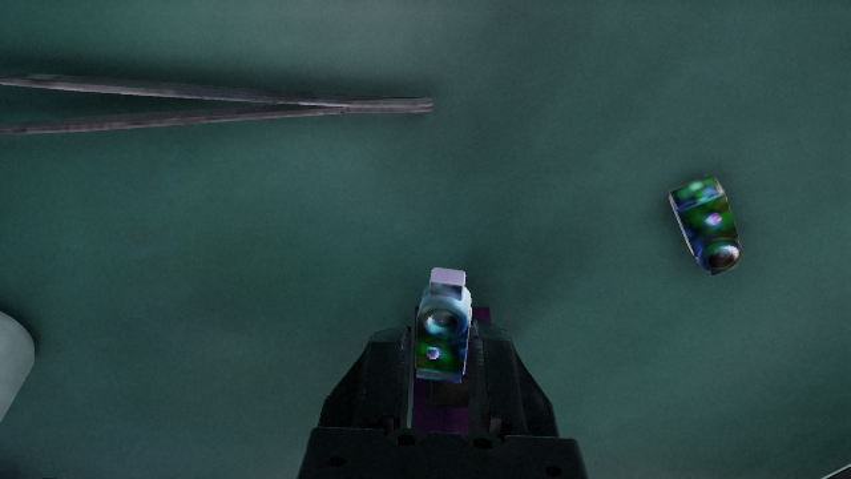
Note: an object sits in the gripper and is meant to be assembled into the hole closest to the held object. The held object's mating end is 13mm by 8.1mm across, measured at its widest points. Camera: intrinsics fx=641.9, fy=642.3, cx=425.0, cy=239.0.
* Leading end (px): [440, 368]
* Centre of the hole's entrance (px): [456, 391]
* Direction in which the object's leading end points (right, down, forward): [-0.04, 0.76, 0.65]
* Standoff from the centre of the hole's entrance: 0.95 cm
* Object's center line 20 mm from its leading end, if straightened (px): [442, 316]
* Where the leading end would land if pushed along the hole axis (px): [439, 391]
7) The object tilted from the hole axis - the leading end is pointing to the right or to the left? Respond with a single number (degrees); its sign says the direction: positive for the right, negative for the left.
-1.1
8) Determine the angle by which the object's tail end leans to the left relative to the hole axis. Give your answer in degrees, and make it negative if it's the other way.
-1.1
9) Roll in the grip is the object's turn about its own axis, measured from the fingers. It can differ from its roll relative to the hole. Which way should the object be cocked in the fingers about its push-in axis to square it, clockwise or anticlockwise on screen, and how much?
anticlockwise, 6.4°
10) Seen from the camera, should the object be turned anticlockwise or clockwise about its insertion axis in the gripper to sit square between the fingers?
Anticlockwise
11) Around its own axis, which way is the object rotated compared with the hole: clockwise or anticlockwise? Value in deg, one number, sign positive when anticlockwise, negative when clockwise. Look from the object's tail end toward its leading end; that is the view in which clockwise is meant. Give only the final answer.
-7.7
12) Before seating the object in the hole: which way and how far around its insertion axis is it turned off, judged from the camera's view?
clockwise 7.7°
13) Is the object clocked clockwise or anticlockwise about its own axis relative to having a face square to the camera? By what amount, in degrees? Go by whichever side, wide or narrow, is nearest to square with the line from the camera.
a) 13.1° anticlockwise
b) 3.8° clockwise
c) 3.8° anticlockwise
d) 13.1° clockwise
b
